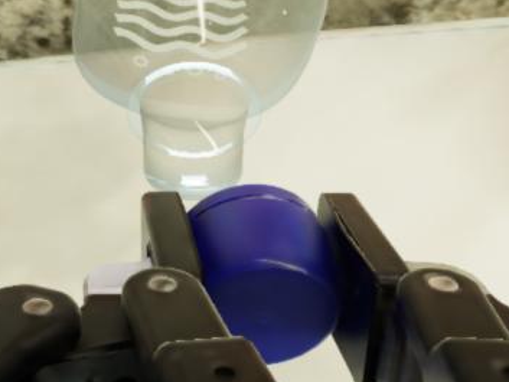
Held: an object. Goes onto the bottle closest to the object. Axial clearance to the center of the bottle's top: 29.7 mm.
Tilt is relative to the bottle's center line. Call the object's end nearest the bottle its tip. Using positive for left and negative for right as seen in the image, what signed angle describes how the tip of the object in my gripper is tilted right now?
6°
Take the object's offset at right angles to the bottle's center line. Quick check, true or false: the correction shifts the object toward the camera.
False
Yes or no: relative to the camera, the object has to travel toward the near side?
No
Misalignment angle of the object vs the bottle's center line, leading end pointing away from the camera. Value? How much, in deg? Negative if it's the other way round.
+12
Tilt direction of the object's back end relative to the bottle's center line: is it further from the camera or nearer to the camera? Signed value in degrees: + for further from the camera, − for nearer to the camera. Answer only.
-12
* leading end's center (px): (245, 237)
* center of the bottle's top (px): (192, 170)
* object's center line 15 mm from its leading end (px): (257, 292)
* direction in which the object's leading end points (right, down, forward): [-0.02, -0.64, 0.77]
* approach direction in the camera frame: [0.07, -0.79, 0.61]
